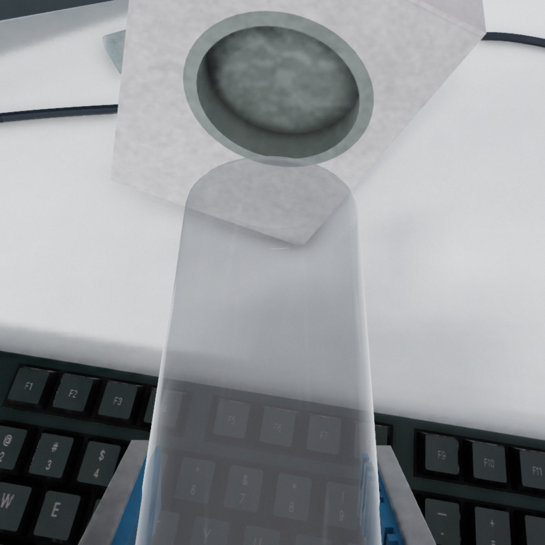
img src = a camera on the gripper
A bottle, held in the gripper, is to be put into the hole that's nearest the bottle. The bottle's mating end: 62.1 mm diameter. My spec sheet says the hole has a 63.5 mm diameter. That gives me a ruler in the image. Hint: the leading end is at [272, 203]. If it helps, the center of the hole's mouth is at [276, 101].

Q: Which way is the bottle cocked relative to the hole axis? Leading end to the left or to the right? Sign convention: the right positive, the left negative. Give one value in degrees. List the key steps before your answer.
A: Leading end at [272, 203]
50 mm back along its center line: [267, 334]
If it were straight, that would be at [245, 329]
The difference has a component of 23.1 px to the right
At about 3.17 px/mm, that's 23.1 / 3.17 = 7.3 mm
Its tail end leans asin(7.3 / 50) = 8° that way, so its leading end points to the left
Answer: -8

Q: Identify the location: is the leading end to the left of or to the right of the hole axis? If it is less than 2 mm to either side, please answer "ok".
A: Right

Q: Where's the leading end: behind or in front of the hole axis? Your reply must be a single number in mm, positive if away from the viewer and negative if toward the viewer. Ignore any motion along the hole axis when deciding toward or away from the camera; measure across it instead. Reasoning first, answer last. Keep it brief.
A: Leading end at [272, 203], hole at [276, 101]
Gap along the axis ≈ 38.5 mm
Pushed straight in, it lands at [288, 129]
Its miss has a component of 24.6 px away from the viewer
Scale that way ≈ 1.88 px/mm
Offset = 24.6 / 1.88 = 13.1 mm
Answer: 13.1

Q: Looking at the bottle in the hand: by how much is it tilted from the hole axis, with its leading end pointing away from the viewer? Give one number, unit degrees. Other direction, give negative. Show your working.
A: If it were straight, the bottle would be seen about 53° from end-on
It's seen about 56° from end-on
Its tail end leans 56 - 53 = 3° away from the viewer, so its leading end points toward the viewer
Answer: -3

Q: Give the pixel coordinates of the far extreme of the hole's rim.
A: [265, 156]

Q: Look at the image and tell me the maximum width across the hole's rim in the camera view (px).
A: 166 px

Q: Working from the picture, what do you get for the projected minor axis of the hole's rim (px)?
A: 129 px

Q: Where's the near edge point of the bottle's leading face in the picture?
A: [286, 153]

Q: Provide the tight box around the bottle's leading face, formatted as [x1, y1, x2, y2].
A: [194, 152, 350, 241]

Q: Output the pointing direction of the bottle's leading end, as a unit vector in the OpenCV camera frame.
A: [0.03, -0.87, 0.49]
